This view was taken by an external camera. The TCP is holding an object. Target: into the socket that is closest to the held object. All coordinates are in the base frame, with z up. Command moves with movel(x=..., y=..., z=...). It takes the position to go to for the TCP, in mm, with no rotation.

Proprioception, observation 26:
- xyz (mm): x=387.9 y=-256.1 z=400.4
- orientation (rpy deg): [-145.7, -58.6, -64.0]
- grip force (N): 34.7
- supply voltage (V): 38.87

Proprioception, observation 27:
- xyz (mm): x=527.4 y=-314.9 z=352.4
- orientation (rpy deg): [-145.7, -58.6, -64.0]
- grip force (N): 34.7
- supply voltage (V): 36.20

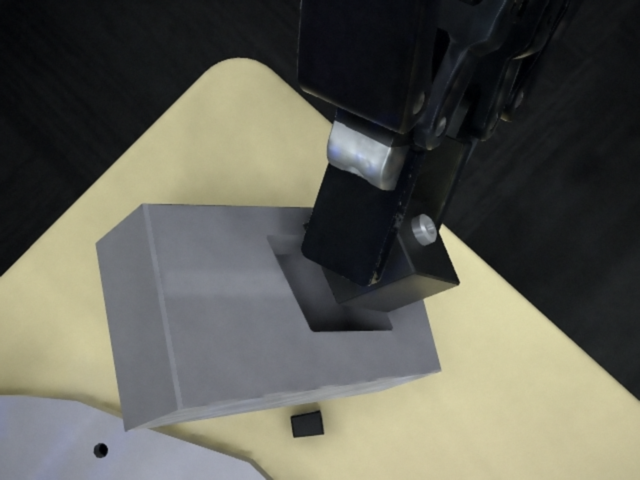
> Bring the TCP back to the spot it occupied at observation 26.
movel(x=387.9, y=-256.1, z=400.4)
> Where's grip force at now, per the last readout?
34.7 N
